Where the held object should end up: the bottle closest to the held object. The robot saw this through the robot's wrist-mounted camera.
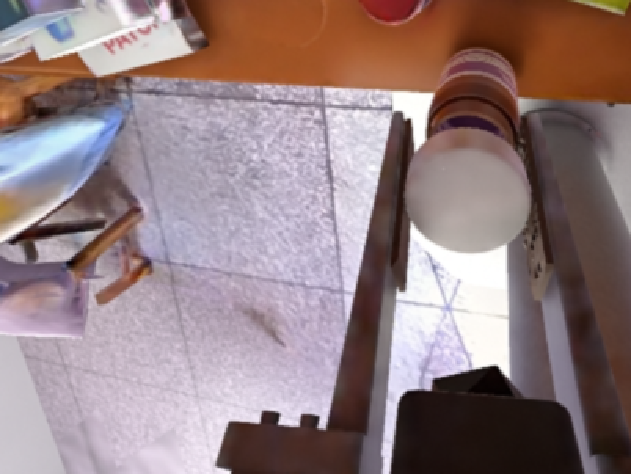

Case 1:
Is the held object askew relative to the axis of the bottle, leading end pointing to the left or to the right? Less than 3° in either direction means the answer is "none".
Left
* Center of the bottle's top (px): (469, 151)
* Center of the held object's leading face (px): (466, 180)
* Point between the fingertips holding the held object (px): (463, 137)
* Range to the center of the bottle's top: 15.2 cm
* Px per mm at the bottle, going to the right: 2.9
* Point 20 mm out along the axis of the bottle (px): (464, 186)
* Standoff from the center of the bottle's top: 17.5 mm
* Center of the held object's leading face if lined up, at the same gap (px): (465, 181)
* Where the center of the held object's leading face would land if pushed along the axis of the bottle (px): (469, 150)
